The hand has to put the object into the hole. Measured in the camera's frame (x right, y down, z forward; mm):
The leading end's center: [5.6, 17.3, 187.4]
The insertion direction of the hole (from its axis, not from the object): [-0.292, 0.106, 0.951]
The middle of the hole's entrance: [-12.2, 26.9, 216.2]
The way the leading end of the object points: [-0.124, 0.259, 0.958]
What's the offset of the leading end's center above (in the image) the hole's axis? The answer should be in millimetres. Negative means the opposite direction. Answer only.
+6.4

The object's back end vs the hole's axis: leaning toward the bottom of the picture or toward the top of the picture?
up

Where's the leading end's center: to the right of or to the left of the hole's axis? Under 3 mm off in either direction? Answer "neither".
right

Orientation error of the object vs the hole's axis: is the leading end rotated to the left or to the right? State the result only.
right
